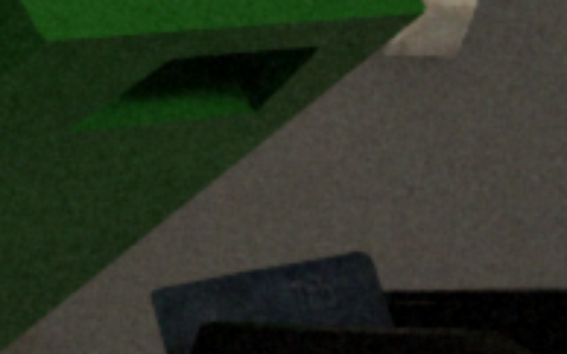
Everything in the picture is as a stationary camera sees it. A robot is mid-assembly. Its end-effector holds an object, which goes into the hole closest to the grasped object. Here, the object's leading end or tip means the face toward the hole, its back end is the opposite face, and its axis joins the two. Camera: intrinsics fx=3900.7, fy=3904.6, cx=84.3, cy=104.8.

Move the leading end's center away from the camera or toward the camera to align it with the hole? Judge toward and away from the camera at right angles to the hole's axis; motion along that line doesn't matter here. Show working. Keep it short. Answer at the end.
Leading end at [269, 264], hole at [205, 87]
Gap along the axis ≈ 15.0 mm
Pushed straight in, it lands at [196, 133]
Its miss has a component of 35.5 px away from the camera
Scale that way ≈ 2.85 px/mm
Offset = 35.5 / 2.85 = 12.5 mm
=> Toward
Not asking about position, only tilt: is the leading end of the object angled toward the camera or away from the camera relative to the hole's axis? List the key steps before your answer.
If it were straight, the object would be seen about 77° from end-on
It's seen about 87° from end-on
Its back end leans 87 - 77 = 10° away from the camera, so its leading end points toward the camera
=> Toward
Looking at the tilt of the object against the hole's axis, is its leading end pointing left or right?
Right
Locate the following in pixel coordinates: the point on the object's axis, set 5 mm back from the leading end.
[282, 314]
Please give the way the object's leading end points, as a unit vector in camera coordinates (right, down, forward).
[-0.25, -0.96, 0.10]
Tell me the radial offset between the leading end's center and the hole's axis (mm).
12.8 mm
